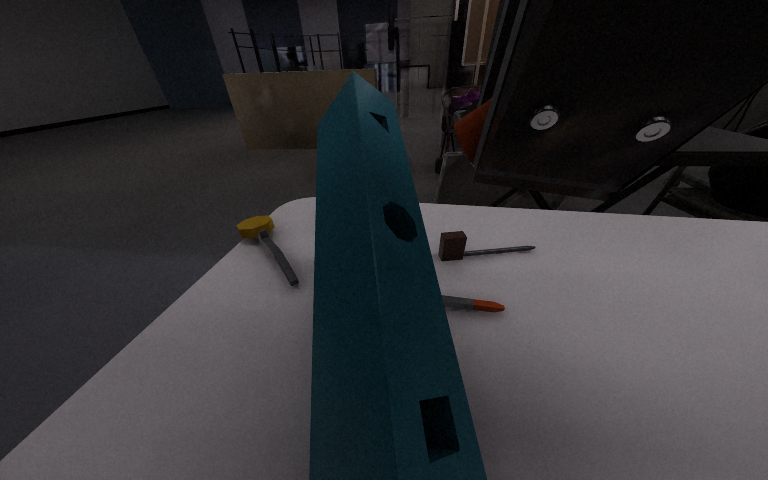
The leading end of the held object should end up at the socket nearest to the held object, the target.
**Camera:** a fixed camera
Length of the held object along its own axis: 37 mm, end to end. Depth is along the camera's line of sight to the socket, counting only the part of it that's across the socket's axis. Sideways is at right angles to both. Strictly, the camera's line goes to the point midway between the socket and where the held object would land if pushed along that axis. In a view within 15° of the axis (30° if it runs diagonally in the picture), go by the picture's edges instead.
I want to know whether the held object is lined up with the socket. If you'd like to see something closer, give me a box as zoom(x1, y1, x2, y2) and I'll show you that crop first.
zoom(310, 60, 500, 250)
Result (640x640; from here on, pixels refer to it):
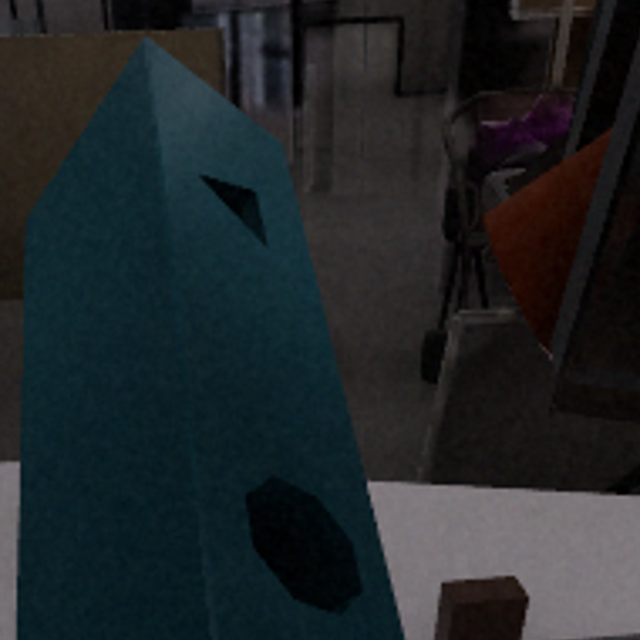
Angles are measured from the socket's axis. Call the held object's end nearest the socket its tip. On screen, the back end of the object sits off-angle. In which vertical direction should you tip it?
Up
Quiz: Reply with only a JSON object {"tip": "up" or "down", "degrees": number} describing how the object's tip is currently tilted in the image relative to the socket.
{"tip": "up", "degrees": 9}
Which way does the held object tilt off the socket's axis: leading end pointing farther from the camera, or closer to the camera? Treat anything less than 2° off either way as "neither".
Closer
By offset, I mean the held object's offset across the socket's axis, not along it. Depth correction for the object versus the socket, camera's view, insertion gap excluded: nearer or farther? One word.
farther
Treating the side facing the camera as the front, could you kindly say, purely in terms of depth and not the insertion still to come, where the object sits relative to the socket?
In front of it
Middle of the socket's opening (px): (305, 544)
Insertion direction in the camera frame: [-0.64, 0.46, 0.61]
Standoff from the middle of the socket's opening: 28.6 mm
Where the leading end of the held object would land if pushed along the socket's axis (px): (264, 507)
